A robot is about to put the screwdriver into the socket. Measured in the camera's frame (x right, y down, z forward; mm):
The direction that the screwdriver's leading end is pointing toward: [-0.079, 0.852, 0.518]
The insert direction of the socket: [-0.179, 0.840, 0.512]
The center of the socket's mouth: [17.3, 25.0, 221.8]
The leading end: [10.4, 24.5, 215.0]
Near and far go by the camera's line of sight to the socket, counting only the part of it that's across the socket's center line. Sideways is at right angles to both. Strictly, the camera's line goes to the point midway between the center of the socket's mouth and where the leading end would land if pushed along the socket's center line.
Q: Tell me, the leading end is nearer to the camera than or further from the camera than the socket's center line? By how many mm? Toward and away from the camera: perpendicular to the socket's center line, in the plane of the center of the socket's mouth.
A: 7.1 mm nearer
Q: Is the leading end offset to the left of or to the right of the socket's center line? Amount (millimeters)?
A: 6.2 mm left
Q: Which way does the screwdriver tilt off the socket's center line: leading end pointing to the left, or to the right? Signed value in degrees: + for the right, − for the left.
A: 6
